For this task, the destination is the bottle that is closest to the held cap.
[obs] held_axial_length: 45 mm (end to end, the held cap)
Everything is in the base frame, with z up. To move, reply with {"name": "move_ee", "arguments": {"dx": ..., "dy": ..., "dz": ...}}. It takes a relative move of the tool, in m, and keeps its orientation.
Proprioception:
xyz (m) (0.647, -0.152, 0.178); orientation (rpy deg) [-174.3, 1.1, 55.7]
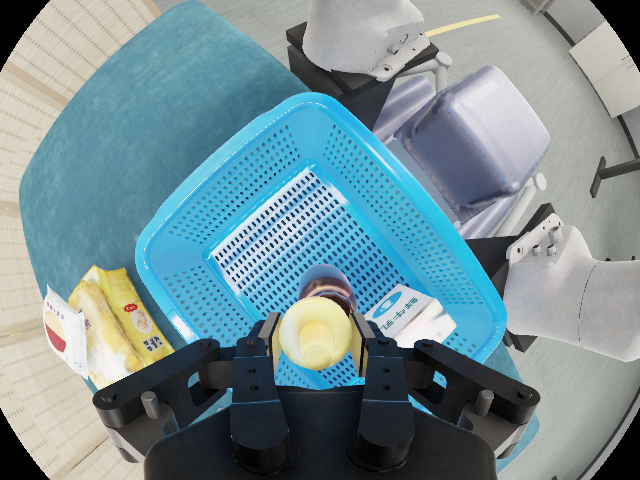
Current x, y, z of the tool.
(0.647, -0.152, 0.178)

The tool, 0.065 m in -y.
{"name": "move_ee", "arguments": {"dx": 0.000, "dy": -0.065, "dz": 0.000}}
